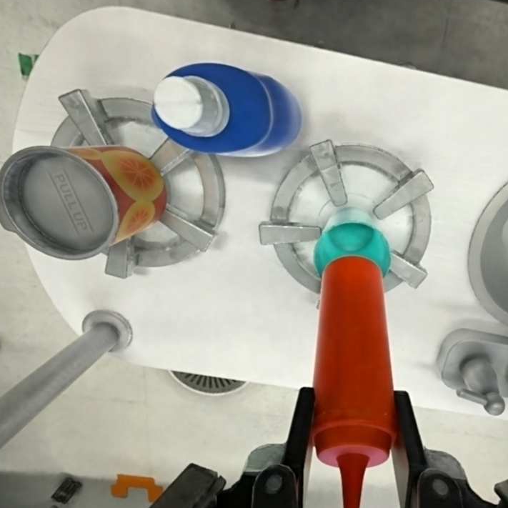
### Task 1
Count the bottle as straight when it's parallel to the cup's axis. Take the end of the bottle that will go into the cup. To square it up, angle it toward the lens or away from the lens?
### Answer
Away from the lens
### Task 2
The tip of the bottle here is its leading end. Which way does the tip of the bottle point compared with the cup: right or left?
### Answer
Right
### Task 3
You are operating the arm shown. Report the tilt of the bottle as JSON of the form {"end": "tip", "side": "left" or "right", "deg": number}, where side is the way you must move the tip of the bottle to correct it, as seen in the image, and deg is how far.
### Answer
{"end": "tip", "side": "left", "deg": 2}
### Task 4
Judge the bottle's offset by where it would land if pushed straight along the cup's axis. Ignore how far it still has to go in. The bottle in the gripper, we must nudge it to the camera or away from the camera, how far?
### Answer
To the camera, 6.6 mm.
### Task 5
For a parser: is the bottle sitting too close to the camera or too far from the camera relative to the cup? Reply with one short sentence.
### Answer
It is too far from the camera.
